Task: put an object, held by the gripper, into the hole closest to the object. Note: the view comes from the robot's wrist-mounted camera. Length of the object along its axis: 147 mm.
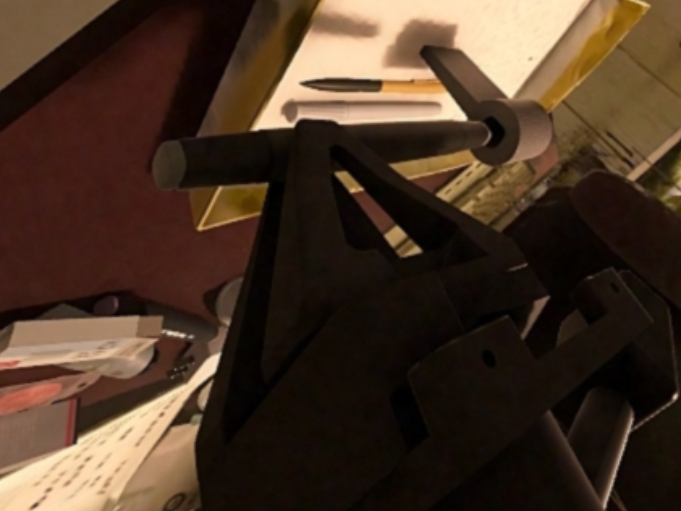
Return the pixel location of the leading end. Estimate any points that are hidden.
x=481, y=133
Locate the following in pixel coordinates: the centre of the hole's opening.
x=491, y=132
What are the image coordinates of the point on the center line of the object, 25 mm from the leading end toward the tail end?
x=453, y=136
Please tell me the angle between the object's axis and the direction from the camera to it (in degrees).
34.6
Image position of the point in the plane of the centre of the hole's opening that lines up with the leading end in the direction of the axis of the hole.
x=499, y=131
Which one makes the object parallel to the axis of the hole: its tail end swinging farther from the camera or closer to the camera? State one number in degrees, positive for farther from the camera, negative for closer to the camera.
0.0
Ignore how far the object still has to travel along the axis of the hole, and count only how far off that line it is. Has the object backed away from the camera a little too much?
No
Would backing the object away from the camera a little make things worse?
No
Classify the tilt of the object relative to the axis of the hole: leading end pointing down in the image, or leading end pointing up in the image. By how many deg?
1.2° down
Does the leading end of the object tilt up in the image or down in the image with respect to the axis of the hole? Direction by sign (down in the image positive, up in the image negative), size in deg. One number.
1.2
